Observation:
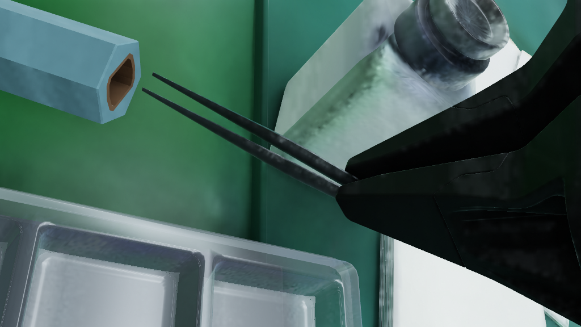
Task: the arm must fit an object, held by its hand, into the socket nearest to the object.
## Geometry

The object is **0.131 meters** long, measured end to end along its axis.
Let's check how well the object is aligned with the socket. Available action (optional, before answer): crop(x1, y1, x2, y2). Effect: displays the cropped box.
crop(60, 0, 260, 200)
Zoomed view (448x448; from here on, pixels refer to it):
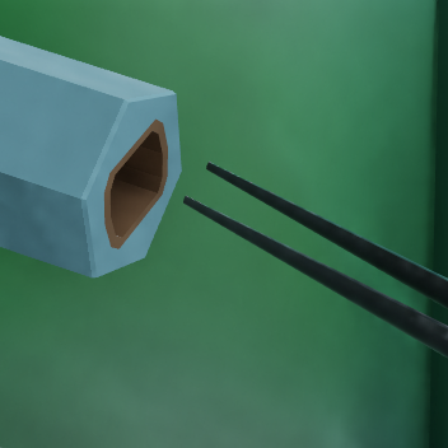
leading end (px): [196, 182]
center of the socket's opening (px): [137, 184]
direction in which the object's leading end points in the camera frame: [-0.88, -0.47, -0.08]
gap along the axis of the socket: 10.7 mm
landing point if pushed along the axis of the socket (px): [119, 157]
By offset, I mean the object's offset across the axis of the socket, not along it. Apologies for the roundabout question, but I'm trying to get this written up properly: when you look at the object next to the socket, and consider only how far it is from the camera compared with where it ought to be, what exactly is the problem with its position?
It's too close to the camera
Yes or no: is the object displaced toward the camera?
Yes
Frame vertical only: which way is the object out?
Toward the top
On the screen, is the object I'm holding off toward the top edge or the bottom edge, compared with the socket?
top
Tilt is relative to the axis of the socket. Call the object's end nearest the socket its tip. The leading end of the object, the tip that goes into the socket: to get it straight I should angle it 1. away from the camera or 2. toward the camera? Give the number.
1
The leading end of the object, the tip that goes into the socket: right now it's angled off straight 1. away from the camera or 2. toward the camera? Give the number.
2
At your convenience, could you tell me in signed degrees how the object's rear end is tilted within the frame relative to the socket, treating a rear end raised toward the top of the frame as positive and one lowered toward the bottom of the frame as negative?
-10°
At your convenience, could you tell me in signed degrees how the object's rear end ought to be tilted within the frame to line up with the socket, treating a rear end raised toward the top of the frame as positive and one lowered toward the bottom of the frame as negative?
+10°
